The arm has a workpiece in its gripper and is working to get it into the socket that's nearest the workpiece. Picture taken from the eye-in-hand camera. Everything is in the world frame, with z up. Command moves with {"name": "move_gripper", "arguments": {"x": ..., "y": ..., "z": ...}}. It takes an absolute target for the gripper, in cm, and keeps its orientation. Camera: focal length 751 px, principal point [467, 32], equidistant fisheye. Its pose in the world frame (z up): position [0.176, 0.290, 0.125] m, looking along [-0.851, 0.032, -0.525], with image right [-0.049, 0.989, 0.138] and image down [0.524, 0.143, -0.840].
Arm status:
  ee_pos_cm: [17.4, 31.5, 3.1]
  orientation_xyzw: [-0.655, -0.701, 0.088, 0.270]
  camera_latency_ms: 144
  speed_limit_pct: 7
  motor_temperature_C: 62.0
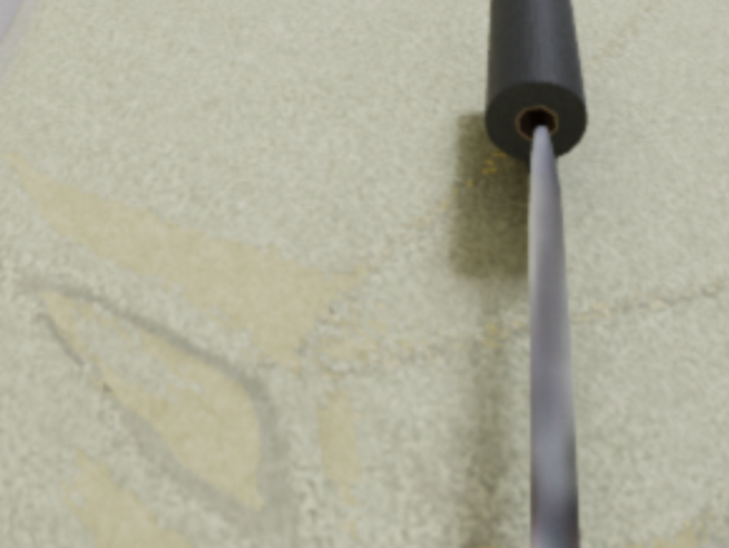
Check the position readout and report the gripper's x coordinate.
17.4

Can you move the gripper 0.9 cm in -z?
{"name": "move_gripper", "arguments": {"x": 17.4, "y": 31.5, "z": 2.2}}

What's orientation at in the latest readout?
[-0.655, -0.701, 0.088, 0.270]

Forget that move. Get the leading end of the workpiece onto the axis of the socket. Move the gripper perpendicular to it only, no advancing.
{"name": "move_gripper", "arguments": {"x": 17.4, "y": 31.5, "z": 2.7}}
